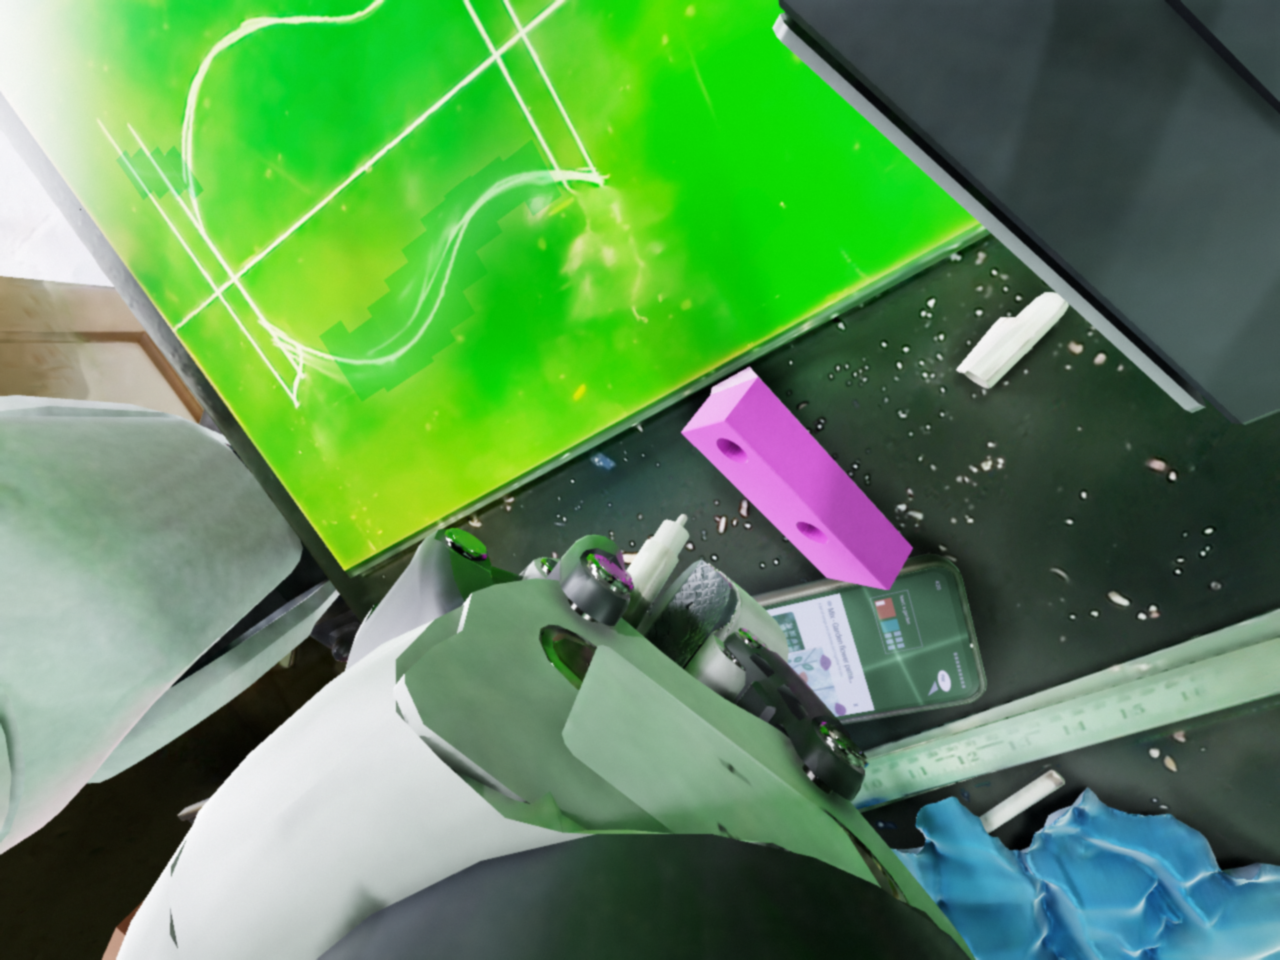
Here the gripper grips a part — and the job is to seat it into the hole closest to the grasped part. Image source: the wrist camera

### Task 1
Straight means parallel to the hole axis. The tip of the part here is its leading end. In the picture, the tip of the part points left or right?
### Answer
left
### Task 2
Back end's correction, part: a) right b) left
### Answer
b
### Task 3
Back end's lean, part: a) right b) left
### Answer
a
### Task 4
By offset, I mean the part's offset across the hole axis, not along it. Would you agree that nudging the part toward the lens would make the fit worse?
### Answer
Yes
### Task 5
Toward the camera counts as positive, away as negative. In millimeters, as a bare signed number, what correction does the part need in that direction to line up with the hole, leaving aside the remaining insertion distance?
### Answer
-2
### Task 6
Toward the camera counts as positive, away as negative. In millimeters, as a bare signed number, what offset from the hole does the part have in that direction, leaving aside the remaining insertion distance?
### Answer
2
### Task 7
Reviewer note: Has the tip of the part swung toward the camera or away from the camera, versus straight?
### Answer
The tip has swung 8° away from the camera.
